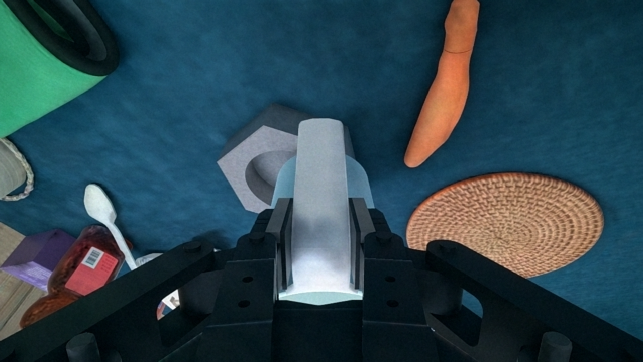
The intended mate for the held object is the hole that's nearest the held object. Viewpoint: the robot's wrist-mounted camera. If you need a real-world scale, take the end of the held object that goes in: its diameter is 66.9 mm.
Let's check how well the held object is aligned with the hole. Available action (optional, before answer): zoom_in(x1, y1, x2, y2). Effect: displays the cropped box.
zoom_in(160, 40, 450, 330)
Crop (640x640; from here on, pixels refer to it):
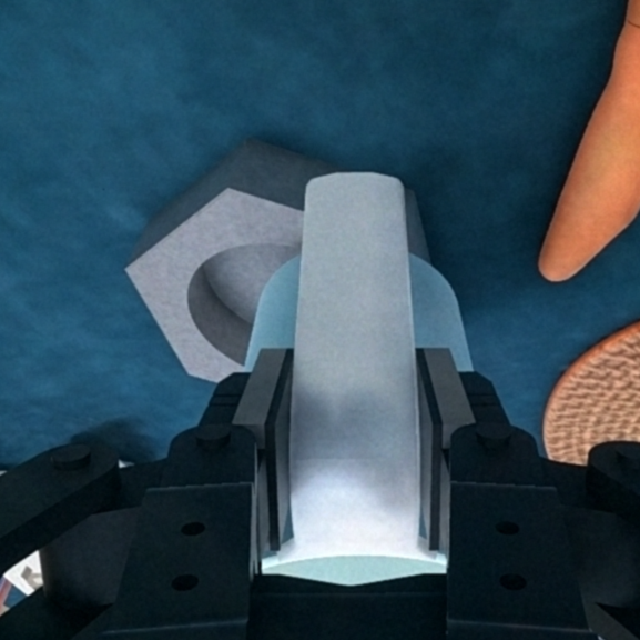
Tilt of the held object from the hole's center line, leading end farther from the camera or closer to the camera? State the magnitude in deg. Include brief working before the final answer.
If it were straight, the held object would be seen about 48° from end-on
It's seen about 46° from end-on
Its rear end leans 48 - 46 = 2° closer to the camera, so its leading end points farther from the camera
So: farther, 2°
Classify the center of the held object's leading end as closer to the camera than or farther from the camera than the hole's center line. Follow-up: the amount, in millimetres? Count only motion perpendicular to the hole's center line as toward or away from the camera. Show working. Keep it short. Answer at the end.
Leading end at (358,313), hole at (284,318)
Gap along the axis ≈ 6.2 mm
Pushed straight in, it lands at (360,300)
Its miss has a component of 34.7 px closer to the camera
Scale that way ≈ 1.99 px/mm
Offset = 34.7 / 1.99 = 17.4 mm
So: closer, 17.4 mm
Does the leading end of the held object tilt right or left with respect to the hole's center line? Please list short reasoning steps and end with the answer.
Leading end at (358,313)
50 mm back along its center line: (357,441)
If it were straight, that would be at (333,443)
The difference has a component of 22.9 px right
At about 3.55 px/mm, that's 22.9 / 3.55 = 6.5 mm
Its rear end leans asin(6.5 / 50) = 7° that way, so its leading end points left
So: left
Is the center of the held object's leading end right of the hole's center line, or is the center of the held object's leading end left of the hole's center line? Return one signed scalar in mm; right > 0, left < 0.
23.7
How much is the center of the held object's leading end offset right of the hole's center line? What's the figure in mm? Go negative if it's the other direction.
23.7
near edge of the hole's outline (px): (296,247)
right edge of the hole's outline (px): (380,340)
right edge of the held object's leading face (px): (453,327)
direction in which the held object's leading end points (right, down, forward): [0.00, -0.71, 0.70]
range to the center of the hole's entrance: 27.6 cm
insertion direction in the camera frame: [0.14, -0.73, 0.67]
